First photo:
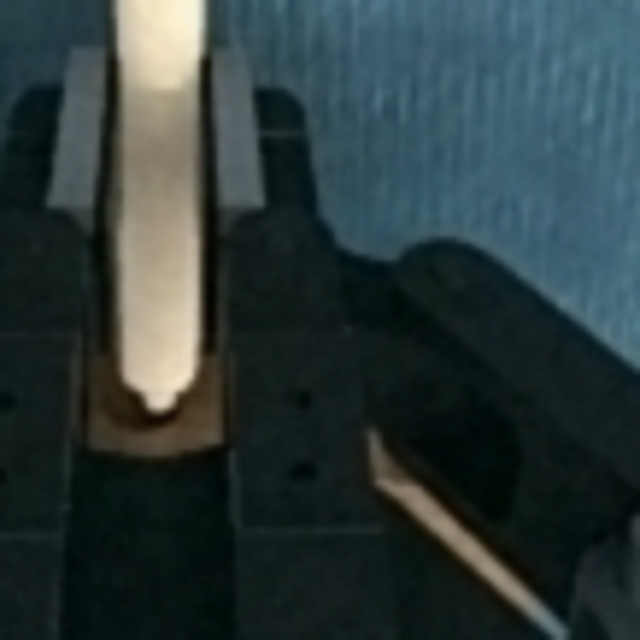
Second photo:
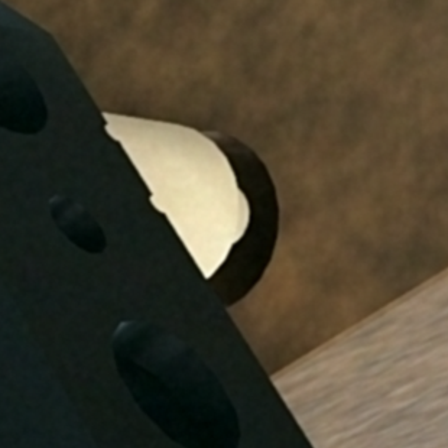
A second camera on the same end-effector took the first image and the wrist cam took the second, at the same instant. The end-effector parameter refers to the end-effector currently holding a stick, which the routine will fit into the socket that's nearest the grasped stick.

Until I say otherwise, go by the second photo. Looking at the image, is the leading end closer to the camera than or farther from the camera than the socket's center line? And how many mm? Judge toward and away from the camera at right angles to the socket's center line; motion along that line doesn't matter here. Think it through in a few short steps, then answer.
The second photo: leading end at [226, 215], socket at [200, 222]
The first photo: leading end at [159, 402], socket at [141, 402]
Let g be the gap along the axis, d the offset away from the second photo's camera, and s the offset downward in the second photo
s ≈ -0.8 mm
In the second photo it looks -1.6 mm out along the axis: 0.57 g + 0.82 d = -1.6
In the first photo it looks 2.6 mm across the axis (right is positive): -0.69 d - 0.73 s = 2.6
Solving: g = 1.4 mm, d = -2.9 mm
So: Closer, 2.9 mm
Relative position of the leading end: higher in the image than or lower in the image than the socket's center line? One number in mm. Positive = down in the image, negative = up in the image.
-0.8
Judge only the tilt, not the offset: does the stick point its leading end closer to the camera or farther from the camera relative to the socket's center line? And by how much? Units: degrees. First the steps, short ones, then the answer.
If it were straight, the stick would be seen about 34° from end-on
It's seen about 34° from end-on
Its back end leans 34 - 34 = 0°
So: 0 degrees
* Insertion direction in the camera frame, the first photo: [-0.09, 0.86, 0.50]
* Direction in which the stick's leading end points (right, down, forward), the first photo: [-0.07, 0.84, 0.54]
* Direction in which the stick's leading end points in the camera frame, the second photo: [0.62, 0.11, 0.78]
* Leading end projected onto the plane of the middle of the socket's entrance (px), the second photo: [237, 217]
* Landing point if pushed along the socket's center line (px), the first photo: [158, 409]
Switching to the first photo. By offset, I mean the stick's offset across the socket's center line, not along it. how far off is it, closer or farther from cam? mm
closer, 1.5 mm
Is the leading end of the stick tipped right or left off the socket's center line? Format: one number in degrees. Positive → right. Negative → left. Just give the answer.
2
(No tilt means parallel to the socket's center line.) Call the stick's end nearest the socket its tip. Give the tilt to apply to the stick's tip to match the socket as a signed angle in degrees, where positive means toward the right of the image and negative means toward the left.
-2°
